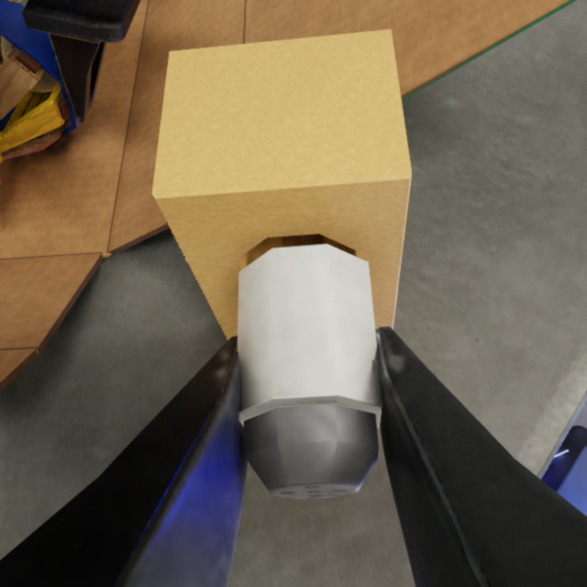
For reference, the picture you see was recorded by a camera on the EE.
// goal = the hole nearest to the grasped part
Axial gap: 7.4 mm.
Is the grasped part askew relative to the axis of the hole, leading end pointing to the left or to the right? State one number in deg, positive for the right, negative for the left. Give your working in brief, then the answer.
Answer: Leading end at (305, 277)
30 mm back along its center line: (312, 445)
If it were straight, that would be at (310, 445)
The difference has a component of 1.7 px to the right
At about 6.44 px/mm, that's 1.7 / 6.44 = 0.3 mm
Its rear end leans asin(0.3 / 30) = 1° that way, so its leading end points to the left
Final answer: -1
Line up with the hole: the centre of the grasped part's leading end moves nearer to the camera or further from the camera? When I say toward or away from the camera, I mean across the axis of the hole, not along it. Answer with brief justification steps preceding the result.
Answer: Leading end at (305, 277), hole at (299, 267)
Gap along the axis ≈ 7.4 mm
Pushed straight in, it lands at (304, 242)
Its miss has a component of 24.7 px nearer to the camera
Scale that way ≈ 2.73 px/mm
Offset = 24.7 / 2.73 = 9.0 mm
Final answer: further
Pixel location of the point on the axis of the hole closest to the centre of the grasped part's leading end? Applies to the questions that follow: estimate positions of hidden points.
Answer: (299, 300)
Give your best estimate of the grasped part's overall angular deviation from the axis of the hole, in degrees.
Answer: 1
